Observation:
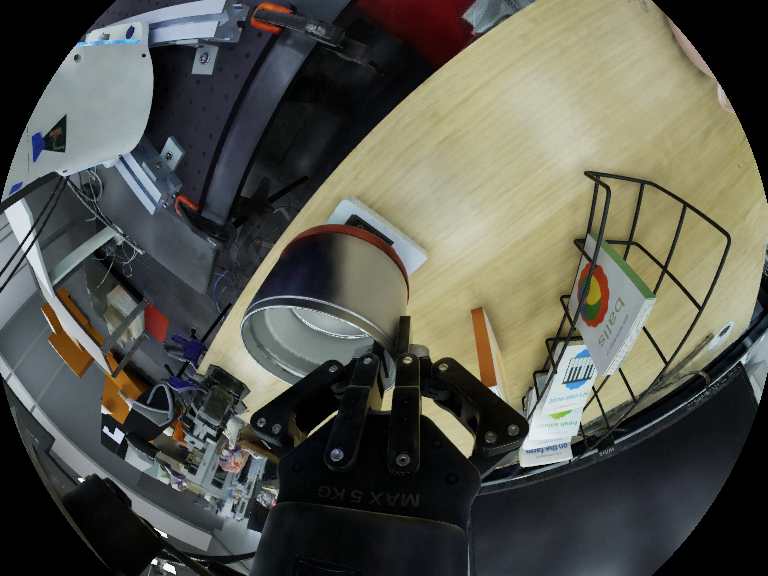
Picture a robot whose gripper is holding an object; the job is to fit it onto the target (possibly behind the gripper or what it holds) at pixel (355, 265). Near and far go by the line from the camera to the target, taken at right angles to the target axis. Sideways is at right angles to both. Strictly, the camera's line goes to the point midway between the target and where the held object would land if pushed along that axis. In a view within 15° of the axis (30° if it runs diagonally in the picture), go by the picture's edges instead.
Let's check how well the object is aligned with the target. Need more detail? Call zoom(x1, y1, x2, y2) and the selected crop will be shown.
zoom(160, 150, 410, 400)
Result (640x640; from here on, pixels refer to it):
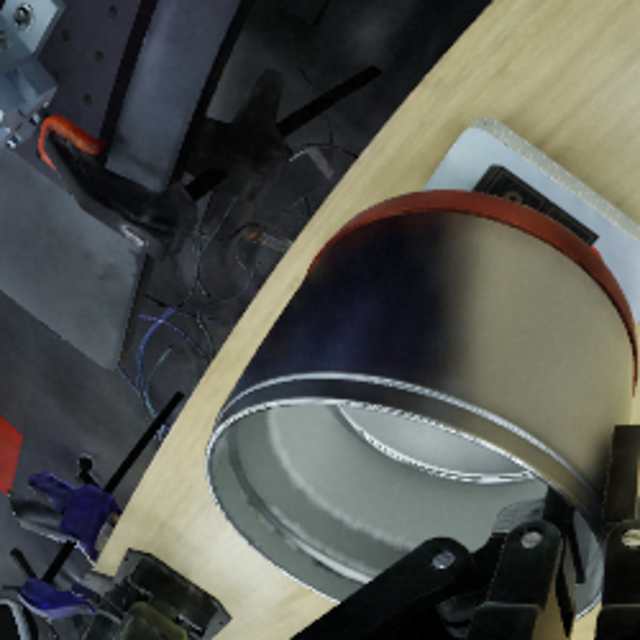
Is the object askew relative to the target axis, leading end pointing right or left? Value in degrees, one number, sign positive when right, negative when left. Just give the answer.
-3
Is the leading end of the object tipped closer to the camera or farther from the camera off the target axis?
closer
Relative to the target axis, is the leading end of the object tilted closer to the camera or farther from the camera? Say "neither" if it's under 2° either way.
closer
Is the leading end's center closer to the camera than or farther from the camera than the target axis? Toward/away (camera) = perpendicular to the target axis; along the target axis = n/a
farther
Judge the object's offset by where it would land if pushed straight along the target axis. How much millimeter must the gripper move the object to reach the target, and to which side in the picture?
4.3 mm to the right
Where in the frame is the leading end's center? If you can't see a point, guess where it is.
[470, 331]
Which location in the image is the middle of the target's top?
[499, 296]
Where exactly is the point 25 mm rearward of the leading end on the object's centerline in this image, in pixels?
[452, 382]
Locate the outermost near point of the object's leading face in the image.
[528, 203]
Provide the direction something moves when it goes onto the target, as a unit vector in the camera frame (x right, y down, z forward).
[0.14, -0.59, 0.80]
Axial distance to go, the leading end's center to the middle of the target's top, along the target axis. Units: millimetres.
19.5 mm
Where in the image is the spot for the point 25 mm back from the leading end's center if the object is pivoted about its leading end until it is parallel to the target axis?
[450, 376]
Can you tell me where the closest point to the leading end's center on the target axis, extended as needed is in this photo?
[486, 326]
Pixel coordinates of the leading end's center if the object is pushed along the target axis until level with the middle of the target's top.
[484, 300]
